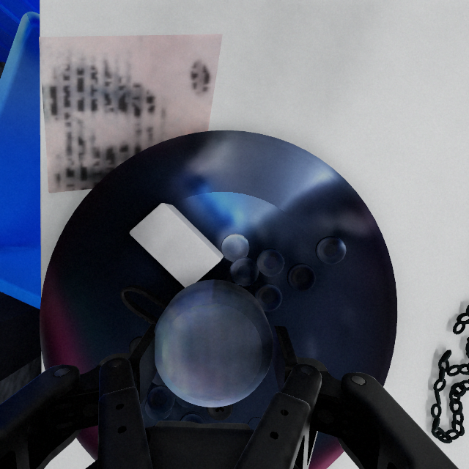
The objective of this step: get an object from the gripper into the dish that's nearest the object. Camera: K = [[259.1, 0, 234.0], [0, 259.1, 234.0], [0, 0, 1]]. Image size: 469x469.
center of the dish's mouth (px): [213, 327]
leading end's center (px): [214, 332]
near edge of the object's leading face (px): [230, 281]
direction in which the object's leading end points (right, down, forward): [0.00, -0.06, 1.00]
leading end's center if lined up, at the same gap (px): [210, 335]
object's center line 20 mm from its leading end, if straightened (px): [209, 347]
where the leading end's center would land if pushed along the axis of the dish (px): [216, 324]

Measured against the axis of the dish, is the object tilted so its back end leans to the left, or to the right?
right

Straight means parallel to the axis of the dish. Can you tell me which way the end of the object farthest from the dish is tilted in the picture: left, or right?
Right

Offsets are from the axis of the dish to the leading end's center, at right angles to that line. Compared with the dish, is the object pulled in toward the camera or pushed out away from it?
Pulled in

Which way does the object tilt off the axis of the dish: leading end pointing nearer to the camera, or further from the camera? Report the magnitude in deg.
0°
